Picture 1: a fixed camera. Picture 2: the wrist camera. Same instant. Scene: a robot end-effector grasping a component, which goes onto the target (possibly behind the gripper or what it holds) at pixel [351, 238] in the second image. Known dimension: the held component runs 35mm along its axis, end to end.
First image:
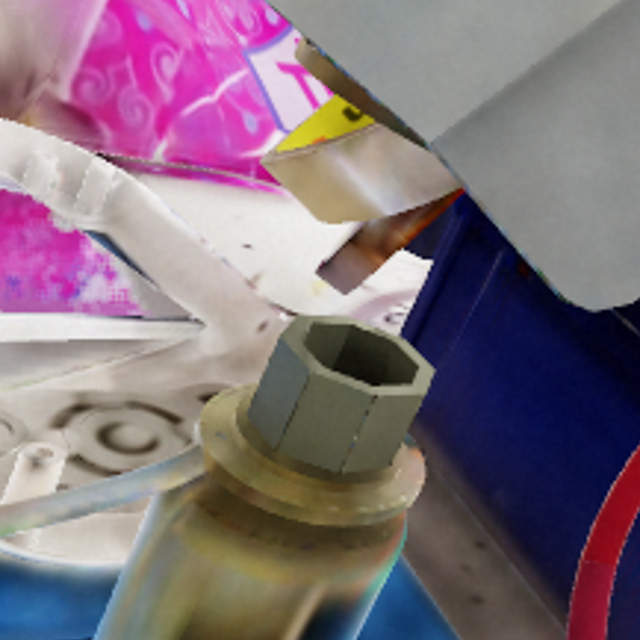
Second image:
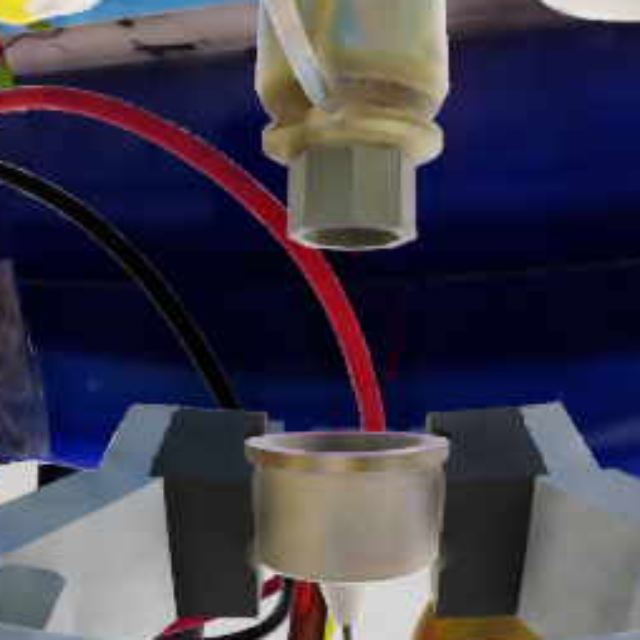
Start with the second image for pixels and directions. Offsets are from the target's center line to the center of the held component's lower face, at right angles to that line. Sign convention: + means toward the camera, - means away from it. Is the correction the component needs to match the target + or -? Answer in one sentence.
The correction is -.

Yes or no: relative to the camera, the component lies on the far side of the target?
No

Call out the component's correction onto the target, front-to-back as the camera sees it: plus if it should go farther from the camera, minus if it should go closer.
+3.8 mm

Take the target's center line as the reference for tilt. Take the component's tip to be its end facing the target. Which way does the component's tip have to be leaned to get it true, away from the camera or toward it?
Away

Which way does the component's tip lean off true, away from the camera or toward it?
Toward

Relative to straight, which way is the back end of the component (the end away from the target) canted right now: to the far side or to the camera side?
Far side
